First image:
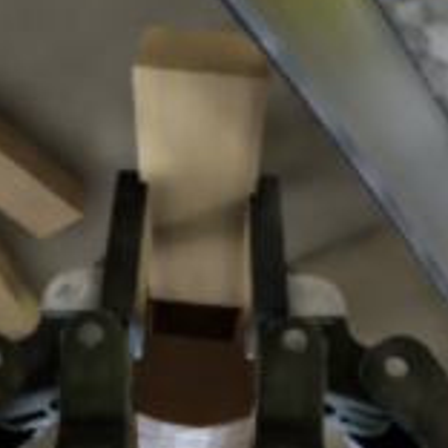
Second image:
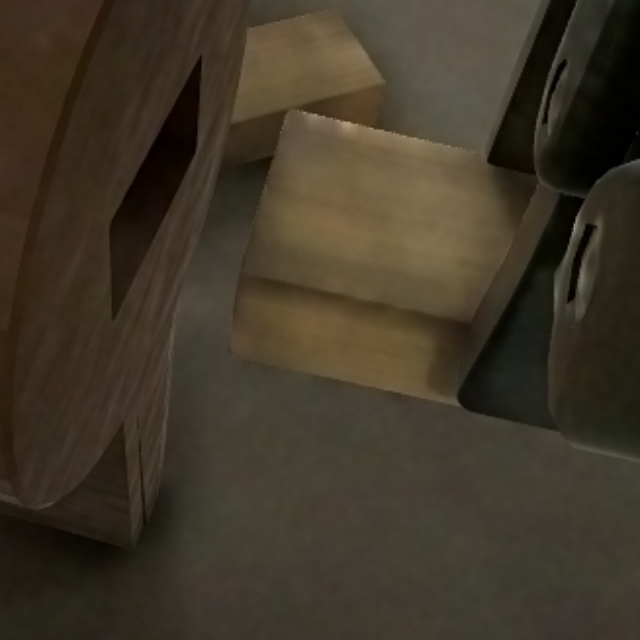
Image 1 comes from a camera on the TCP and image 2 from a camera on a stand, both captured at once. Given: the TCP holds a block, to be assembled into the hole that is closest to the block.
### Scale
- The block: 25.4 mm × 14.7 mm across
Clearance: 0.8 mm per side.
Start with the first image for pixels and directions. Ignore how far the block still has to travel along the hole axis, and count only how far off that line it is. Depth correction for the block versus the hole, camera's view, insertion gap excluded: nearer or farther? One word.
nearer

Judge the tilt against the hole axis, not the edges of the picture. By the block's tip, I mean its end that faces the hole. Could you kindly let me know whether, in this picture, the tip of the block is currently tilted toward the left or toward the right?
The tip is tilted toward the right.

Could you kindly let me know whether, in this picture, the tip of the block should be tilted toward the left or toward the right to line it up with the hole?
The tip should be tilted toward the left.

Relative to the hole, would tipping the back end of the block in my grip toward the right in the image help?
Yes

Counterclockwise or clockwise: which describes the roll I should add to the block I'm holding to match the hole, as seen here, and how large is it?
Counterclockwise, 2°.

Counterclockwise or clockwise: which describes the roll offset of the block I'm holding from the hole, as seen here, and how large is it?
Clockwise, 2°.

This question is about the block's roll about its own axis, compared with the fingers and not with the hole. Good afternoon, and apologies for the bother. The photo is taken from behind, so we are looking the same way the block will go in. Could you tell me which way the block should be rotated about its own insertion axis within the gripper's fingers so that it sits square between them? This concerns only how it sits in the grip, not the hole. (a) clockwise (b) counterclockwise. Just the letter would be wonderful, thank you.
b
